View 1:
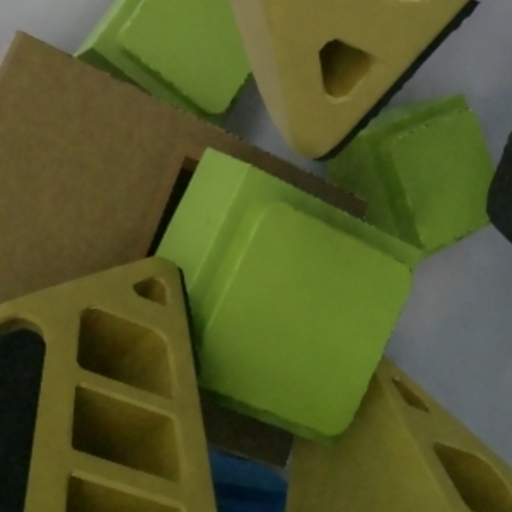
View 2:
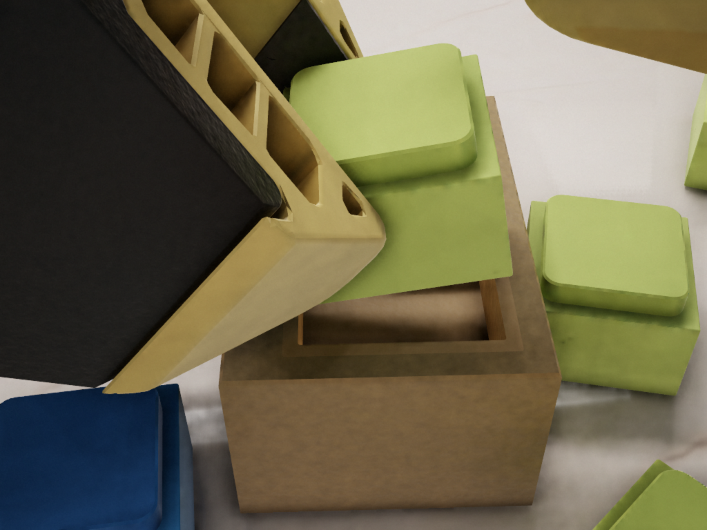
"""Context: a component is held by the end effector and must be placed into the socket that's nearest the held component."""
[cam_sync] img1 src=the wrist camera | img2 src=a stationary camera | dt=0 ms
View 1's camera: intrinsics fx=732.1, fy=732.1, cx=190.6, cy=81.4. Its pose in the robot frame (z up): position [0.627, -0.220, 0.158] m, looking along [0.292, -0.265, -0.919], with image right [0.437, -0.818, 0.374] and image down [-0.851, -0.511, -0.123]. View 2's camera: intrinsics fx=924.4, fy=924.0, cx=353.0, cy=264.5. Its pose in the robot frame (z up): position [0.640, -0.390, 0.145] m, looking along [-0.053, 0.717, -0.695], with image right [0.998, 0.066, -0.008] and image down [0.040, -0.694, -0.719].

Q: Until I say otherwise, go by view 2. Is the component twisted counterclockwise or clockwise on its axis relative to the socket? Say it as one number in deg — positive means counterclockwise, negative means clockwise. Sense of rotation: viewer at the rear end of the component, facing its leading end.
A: -1

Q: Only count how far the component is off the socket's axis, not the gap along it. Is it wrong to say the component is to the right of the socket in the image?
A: No

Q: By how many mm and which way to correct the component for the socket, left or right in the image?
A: 1 mm left

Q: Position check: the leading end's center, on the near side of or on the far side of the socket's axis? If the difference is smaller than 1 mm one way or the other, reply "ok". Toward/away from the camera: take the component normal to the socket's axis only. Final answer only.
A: Far side

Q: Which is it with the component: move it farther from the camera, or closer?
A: Move it closer to the camera, 2 mm.

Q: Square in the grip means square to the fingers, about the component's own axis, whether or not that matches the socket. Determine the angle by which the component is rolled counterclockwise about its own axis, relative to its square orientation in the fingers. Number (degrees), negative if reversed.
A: -1

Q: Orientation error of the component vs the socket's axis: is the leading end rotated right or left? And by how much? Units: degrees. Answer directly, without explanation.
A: Right, 11 degrees

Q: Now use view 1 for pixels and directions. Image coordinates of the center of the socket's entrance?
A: x=230, y=274

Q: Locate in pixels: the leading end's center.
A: x=245, y=271

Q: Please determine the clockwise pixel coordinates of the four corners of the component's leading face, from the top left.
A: x=206, y=146, x=360, y=223, x=282, y=391, x=119, y=325

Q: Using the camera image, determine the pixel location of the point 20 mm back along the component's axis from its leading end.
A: x=295, y=313

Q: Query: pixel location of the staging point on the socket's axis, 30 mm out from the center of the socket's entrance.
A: x=320, y=299

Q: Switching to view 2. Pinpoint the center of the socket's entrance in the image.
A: x=396, y=269

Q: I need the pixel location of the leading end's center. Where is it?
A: x=402, y=223

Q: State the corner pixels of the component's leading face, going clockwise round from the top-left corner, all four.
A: x=309, y=178, x=489, y=148, x=513, y=276, x=303, y=307

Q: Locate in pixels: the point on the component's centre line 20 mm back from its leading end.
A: x=380, y=122

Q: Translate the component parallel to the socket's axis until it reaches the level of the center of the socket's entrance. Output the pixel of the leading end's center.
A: x=400, y=262

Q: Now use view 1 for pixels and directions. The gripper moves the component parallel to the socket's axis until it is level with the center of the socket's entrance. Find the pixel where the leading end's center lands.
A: x=223, y=266

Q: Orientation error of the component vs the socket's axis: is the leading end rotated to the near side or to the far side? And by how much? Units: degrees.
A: Far side, 2 degrees

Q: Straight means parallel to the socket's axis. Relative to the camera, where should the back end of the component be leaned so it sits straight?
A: Away from the camera
